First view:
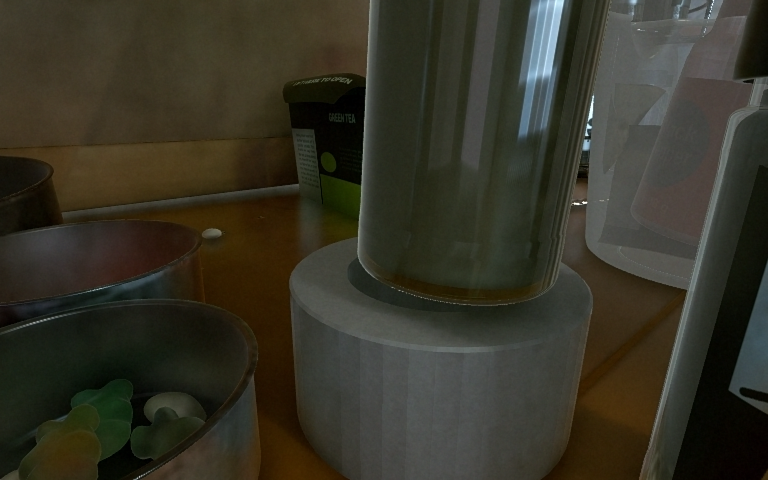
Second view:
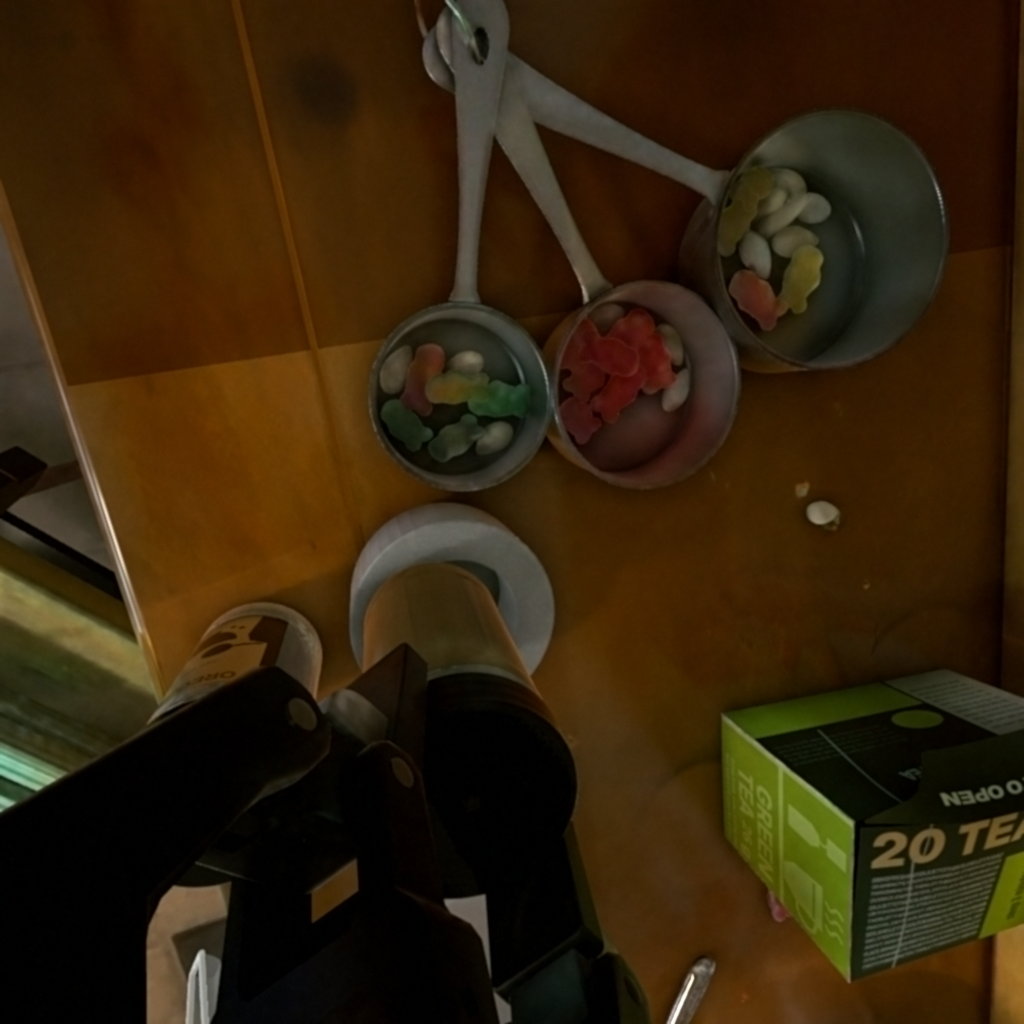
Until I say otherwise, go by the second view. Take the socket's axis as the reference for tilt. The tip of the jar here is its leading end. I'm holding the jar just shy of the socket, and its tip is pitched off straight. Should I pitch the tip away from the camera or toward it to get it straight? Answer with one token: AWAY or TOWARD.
AWAY
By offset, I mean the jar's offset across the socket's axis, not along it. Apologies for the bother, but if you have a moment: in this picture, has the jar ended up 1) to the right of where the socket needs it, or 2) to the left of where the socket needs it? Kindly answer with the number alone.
2
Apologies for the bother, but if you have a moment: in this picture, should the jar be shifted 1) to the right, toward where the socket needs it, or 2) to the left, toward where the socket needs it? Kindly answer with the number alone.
1
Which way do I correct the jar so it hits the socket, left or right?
right
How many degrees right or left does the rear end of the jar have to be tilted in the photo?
2° right.
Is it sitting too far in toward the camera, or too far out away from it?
Too far in toward the camera
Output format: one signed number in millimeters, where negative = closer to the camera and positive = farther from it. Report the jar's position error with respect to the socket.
-5.0
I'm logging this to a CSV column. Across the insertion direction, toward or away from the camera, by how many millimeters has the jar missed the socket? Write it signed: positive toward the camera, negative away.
5.0
